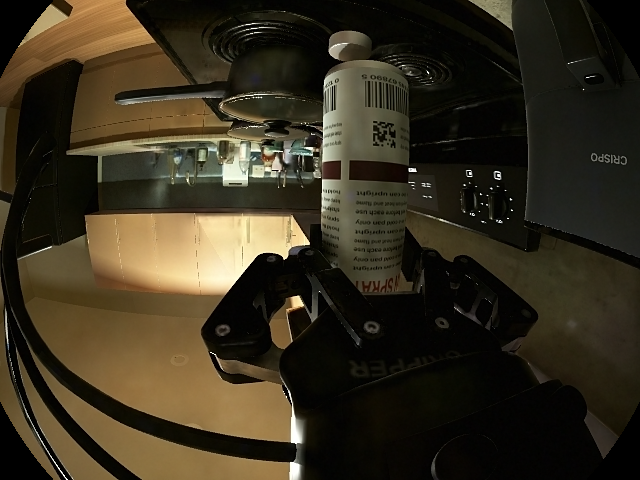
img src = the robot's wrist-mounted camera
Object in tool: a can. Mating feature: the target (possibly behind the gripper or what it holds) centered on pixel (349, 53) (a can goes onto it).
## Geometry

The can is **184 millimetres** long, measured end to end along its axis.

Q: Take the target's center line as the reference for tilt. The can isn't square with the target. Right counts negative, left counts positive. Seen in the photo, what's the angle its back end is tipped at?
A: -2.8°
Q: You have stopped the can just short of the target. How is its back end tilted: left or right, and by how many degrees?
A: Right, 2.8°
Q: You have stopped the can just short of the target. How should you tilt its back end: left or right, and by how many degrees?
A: Left, 2.8°
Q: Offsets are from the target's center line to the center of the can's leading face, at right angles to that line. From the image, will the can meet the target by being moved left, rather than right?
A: Yes
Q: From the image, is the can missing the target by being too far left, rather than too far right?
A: No
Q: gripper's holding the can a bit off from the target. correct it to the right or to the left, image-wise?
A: to the left
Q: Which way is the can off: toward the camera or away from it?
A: Away from the camera, 10 mm.
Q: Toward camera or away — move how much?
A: 10 mm toward the camera.
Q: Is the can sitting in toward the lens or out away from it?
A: out
